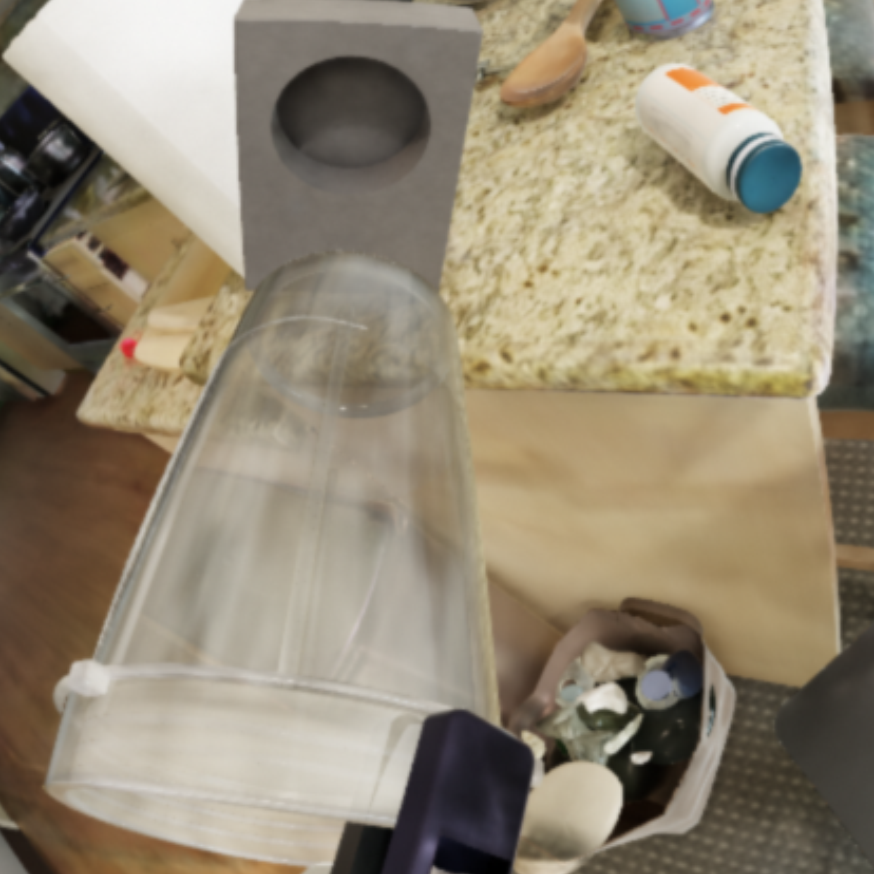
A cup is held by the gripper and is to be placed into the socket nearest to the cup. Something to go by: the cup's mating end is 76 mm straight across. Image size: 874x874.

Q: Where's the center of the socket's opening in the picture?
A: [350, 128]
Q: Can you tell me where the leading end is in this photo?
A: [350, 334]
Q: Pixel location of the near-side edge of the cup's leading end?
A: [350, 247]
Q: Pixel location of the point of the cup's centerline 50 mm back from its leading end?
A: [332, 449]
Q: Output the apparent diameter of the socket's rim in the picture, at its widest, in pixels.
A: 159 px
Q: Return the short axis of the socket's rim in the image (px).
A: 138 px
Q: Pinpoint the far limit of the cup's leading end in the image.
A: [350, 405]
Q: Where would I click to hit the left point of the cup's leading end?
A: [248, 328]
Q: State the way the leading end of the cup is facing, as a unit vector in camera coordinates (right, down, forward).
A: [0.07, -0.75, 0.65]
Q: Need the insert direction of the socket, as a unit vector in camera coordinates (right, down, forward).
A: [-0.04, -0.78, 0.63]
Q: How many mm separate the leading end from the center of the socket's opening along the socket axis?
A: Can't tell exactly at this size: about 137 to 176 mm. A closer look would help.
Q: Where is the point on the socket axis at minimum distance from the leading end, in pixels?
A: [349, 342]
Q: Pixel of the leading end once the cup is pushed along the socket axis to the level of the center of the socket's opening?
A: [351, 122]
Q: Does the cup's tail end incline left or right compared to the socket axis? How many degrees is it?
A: left, 6°
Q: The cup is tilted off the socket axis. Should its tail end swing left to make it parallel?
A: no
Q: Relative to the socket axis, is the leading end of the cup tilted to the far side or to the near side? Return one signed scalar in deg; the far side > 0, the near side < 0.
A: 2
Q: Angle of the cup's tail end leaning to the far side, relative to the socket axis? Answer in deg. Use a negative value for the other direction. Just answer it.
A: -2
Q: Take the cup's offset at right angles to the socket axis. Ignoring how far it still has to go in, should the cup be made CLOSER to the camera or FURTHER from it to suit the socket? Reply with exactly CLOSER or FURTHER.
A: FURTHER
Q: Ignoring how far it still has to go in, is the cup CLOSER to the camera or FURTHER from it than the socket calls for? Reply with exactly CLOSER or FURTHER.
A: CLOSER
